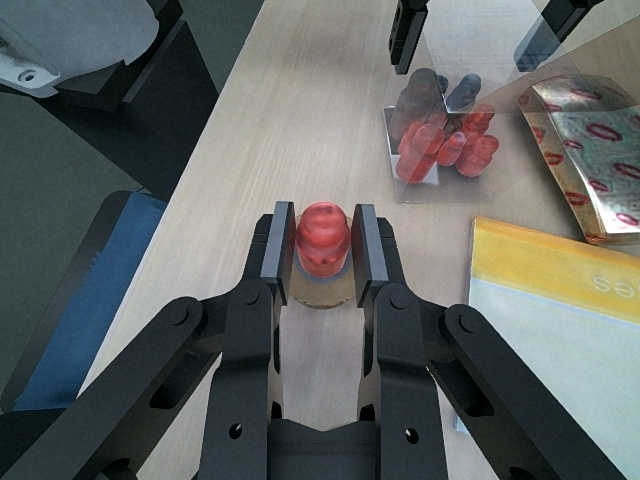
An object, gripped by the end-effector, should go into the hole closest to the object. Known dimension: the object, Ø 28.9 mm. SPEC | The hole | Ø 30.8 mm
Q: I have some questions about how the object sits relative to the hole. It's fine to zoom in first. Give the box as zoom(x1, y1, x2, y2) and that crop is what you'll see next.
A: zoom(260, 190, 360, 290)
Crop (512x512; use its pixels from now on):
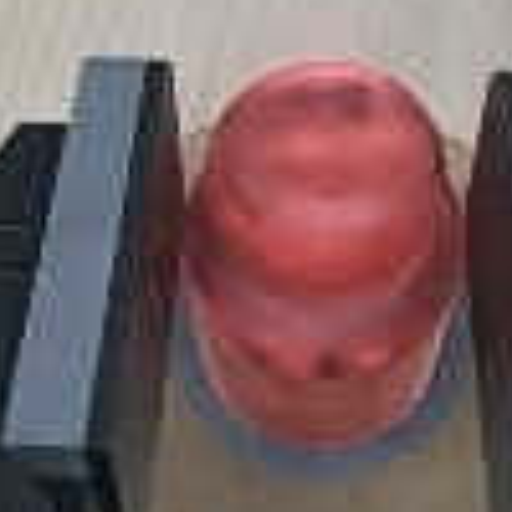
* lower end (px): (319, 335)
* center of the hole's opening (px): (320, 328)
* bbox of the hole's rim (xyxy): [197, 214, 442, 450]
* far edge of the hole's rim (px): (322, 214)
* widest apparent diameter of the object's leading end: 236 px
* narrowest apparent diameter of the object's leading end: 225 px
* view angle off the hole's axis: 17°
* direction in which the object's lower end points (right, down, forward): [0.00, 0.35, 0.94]
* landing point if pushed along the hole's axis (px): (319, 341)
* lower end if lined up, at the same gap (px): (320, 322)

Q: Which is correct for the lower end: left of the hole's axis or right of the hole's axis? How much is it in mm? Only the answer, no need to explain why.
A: 0 mm

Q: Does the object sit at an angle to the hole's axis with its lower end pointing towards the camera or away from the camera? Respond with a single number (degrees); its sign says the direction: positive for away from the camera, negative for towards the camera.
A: 0

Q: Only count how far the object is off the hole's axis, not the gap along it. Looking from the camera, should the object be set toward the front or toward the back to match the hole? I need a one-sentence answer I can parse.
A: It should be set toward the back.
